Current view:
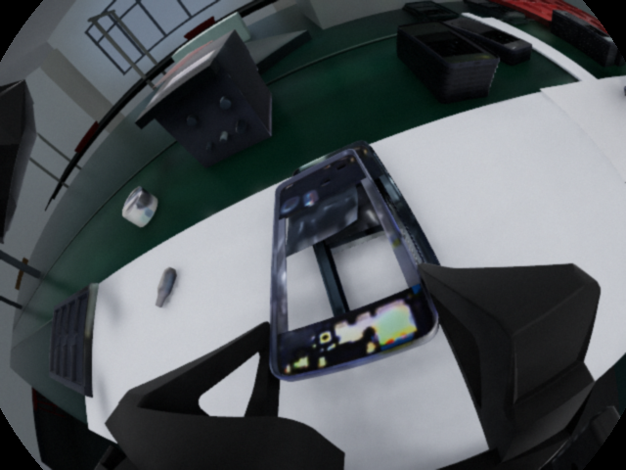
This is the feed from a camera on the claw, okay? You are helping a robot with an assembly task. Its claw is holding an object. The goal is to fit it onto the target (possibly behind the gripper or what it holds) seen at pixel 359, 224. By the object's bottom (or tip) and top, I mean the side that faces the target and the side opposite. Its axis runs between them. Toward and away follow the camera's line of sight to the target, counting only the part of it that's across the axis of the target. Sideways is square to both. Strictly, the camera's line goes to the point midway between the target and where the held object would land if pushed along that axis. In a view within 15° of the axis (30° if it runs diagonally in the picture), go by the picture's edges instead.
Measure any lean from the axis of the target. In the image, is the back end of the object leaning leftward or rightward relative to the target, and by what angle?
Leftward, 2°

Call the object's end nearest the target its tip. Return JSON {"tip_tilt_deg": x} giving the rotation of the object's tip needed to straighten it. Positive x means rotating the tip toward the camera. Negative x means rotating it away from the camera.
{"tip_tilt_deg": -18}

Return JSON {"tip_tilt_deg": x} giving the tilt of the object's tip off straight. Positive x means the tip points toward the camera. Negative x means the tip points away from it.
{"tip_tilt_deg": 18}

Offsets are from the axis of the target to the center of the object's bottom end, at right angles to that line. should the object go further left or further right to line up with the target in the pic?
further right

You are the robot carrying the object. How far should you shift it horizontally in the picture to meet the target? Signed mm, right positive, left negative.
+20.8 mm

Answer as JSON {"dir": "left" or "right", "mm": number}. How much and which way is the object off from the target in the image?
{"dir": "left", "mm": 20.8}

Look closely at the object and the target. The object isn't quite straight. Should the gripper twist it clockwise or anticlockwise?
anticlockwise

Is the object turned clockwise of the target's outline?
Yes.

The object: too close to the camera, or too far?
Too close

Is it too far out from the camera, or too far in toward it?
Too far in toward the camera, 12.7 mm.

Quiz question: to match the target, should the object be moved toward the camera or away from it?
Away from it
